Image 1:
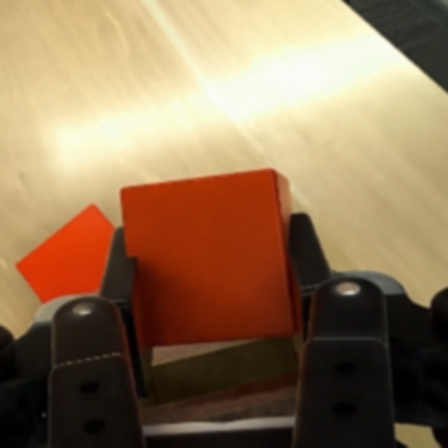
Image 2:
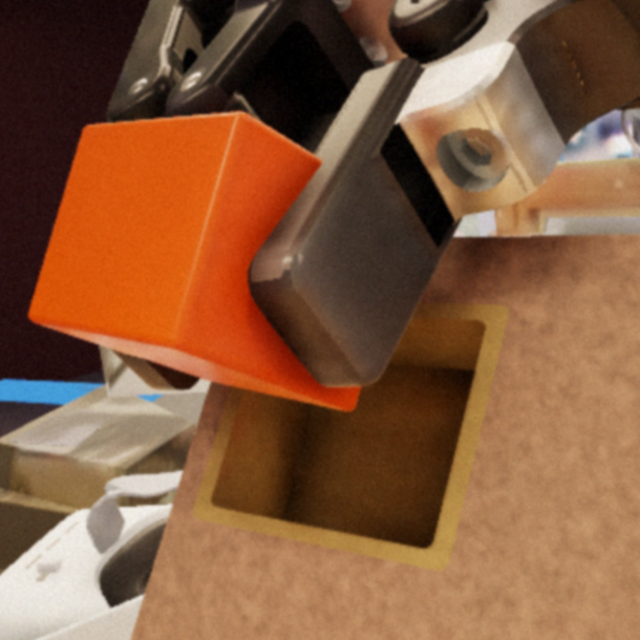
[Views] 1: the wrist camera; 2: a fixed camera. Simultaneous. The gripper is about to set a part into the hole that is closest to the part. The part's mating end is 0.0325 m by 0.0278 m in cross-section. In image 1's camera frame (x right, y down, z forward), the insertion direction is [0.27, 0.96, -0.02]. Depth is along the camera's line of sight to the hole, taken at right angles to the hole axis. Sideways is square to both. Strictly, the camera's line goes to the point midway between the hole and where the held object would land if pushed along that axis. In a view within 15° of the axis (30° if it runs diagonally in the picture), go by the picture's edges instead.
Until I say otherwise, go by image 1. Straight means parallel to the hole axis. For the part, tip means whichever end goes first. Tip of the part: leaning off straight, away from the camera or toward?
Toward
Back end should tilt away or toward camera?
toward
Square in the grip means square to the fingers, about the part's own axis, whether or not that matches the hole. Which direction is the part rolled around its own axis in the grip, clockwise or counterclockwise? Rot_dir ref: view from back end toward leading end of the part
clockwise
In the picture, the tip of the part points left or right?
left
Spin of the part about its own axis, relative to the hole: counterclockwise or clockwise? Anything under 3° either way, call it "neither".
clockwise
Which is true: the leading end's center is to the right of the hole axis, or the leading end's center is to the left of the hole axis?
right
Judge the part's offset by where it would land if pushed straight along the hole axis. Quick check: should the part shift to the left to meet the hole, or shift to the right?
It should shift to the left.
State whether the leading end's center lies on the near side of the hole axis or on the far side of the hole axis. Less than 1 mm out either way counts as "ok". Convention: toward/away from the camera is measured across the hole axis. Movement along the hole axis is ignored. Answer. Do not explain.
near side
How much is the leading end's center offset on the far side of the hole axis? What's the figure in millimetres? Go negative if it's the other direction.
-14
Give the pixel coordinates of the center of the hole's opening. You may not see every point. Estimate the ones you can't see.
[215, 369]
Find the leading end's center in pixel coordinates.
[225, 334]
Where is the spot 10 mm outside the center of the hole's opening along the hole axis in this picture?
[204, 327]
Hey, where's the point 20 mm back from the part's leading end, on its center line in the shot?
[214, 240]
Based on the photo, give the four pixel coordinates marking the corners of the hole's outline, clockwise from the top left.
[146, 367], [291, 331], [299, 371], [128, 412]
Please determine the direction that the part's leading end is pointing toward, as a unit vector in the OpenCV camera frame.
[0.11, 0.98, -0.14]
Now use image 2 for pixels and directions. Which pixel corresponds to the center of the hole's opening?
[340, 418]
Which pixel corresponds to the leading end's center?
[297, 303]
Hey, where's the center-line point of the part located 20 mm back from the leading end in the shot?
[197, 258]
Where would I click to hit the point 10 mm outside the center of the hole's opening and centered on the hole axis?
[305, 393]
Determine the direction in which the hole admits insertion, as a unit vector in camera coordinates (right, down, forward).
[0.58, 0.36, 0.73]
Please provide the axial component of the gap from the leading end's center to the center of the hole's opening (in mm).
10
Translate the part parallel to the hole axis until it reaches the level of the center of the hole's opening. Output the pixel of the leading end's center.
[332, 332]
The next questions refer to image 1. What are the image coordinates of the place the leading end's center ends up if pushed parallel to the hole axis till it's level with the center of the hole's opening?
[238, 381]
